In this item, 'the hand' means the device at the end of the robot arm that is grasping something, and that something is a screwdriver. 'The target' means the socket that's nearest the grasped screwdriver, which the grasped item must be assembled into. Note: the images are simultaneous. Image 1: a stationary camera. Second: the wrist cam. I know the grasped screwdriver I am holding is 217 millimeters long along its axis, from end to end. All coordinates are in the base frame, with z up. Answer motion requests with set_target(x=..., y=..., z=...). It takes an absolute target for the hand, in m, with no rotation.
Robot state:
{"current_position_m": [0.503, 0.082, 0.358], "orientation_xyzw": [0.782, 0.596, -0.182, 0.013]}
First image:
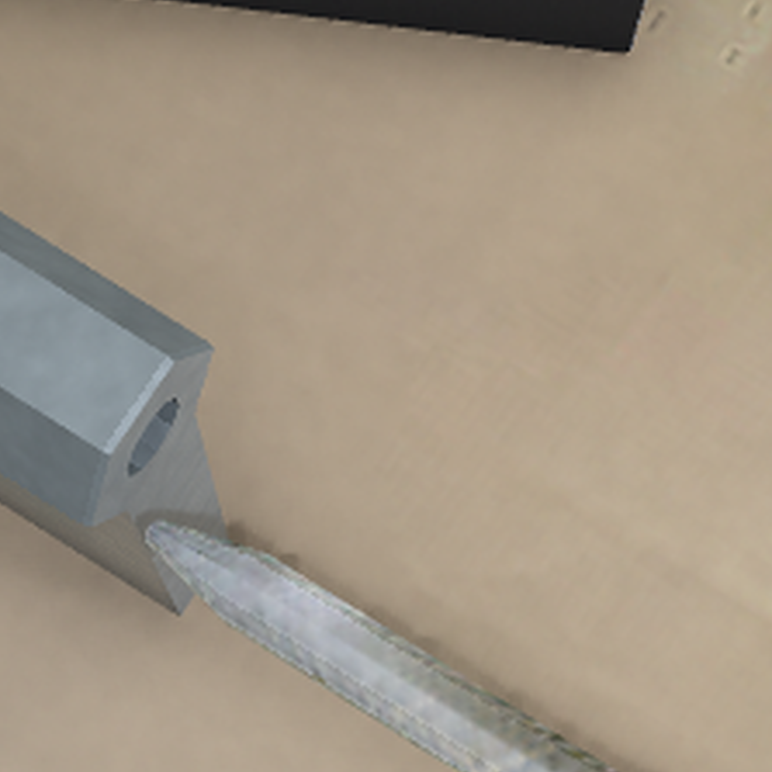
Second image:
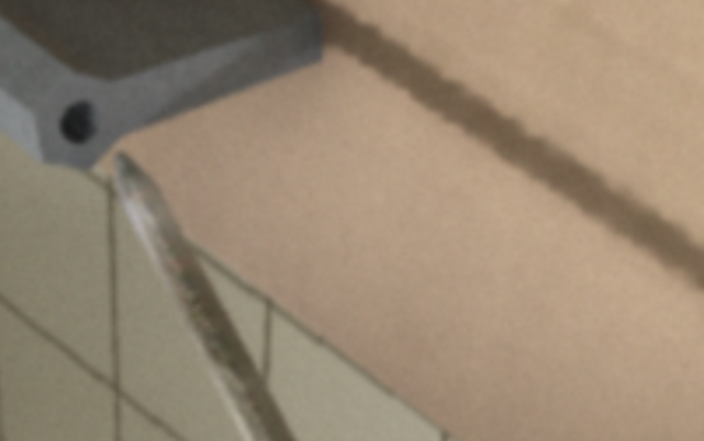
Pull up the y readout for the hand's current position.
0.082 m
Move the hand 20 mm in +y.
set_target(x=0.503, y=0.102, z=0.358)
